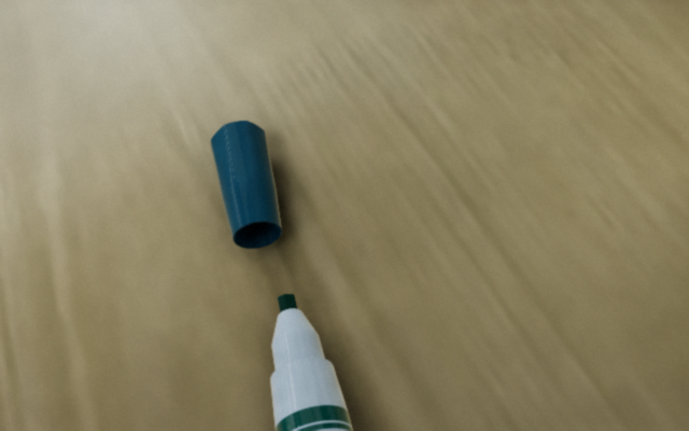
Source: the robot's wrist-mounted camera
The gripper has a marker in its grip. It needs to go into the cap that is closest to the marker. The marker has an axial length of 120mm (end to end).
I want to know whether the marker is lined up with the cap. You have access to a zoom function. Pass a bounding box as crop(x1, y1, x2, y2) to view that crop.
crop(150, 150, 380, 380)
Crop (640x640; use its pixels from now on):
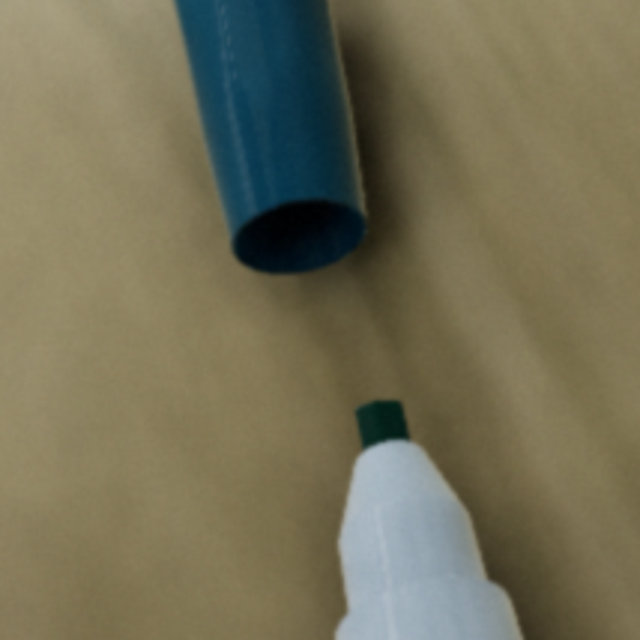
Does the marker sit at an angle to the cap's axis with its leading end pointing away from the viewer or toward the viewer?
away
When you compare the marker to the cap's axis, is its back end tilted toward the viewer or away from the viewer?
toward
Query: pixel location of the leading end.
(372, 399)
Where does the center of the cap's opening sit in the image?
(299, 237)
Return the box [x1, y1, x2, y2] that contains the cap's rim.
[235, 200, 363, 273]
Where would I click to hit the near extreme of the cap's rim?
(292, 203)
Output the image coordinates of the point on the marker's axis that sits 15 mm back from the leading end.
(400, 533)
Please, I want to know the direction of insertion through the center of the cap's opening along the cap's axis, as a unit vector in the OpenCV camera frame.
[-0.23, -0.81, 0.53]
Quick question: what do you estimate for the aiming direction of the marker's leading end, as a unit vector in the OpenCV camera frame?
[-0.23, -0.74, 0.63]
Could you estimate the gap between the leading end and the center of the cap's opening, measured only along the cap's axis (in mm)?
19 mm
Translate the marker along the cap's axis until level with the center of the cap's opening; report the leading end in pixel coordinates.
(336, 231)
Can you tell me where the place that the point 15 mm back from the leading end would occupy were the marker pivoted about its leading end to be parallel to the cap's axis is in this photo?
(403, 542)
